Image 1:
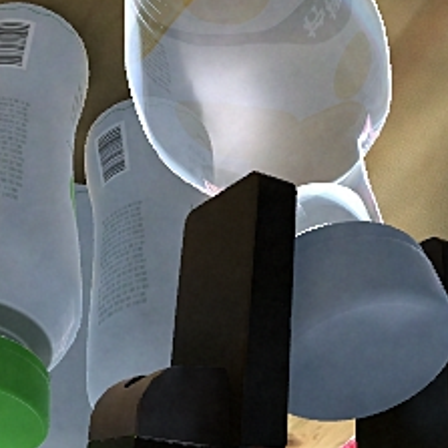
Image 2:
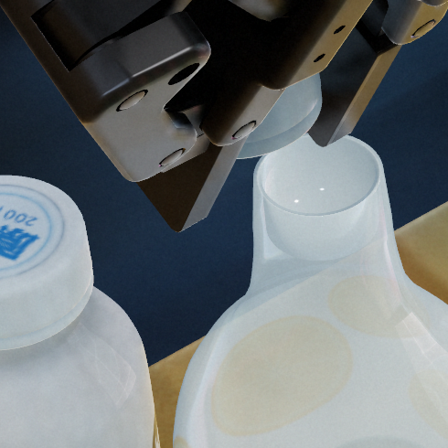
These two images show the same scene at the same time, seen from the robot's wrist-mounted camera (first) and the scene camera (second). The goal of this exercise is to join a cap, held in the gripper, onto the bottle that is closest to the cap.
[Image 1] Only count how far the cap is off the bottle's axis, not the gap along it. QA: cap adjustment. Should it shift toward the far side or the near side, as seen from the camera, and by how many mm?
Far side, 13 mm
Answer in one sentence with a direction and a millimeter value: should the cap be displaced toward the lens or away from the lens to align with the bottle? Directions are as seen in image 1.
It should be displaced 13 mm away from the lens.
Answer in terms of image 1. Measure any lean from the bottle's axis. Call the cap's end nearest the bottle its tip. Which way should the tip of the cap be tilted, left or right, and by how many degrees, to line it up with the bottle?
Right, 2 degrees
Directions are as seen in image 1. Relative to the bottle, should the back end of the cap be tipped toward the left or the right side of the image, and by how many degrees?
Toward the left side, 2 degrees
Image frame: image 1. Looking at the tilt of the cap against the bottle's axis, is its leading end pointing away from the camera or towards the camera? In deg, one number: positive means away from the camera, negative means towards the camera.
2
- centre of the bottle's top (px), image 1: (327, 268)
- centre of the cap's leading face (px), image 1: (335, 293)
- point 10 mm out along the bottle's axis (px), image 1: (342, 309)
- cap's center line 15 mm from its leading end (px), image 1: (365, 365)
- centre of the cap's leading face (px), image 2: (241, 108)
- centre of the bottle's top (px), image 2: (318, 174)
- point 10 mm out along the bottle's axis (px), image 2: (314, 134)
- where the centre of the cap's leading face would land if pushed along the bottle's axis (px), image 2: (248, 176)
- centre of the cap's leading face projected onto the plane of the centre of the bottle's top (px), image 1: (309, 221)
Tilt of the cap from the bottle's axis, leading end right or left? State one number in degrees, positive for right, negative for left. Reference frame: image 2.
1
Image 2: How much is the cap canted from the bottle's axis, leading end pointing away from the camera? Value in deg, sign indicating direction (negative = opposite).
-2
